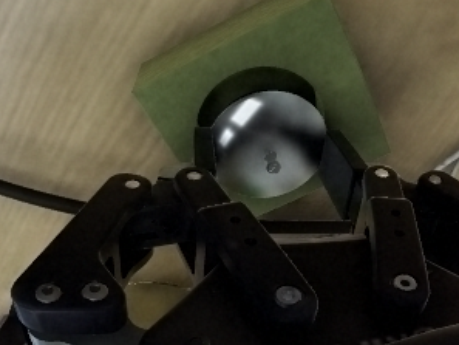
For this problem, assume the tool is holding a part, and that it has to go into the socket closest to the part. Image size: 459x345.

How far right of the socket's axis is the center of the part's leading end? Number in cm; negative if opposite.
0.00
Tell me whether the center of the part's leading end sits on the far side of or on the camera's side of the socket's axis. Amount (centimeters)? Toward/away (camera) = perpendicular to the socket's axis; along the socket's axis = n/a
far side, 0.48 cm
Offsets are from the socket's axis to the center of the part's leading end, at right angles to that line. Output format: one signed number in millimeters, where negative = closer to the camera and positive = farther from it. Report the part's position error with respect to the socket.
4.8
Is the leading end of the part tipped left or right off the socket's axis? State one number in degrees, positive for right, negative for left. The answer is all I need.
-1
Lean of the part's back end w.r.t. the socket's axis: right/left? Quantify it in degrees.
right, 1 deg
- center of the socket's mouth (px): (261, 127)
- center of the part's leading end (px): (264, 139)
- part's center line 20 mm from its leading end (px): (272, 164)
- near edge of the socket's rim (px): (245, 69)
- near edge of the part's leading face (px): (251, 91)
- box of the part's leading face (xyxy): [210, 89, 317, 183]
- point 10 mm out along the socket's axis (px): (264, 139)
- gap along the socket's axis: 0.20 cm
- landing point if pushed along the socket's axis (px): (264, 136)
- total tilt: 2 deg
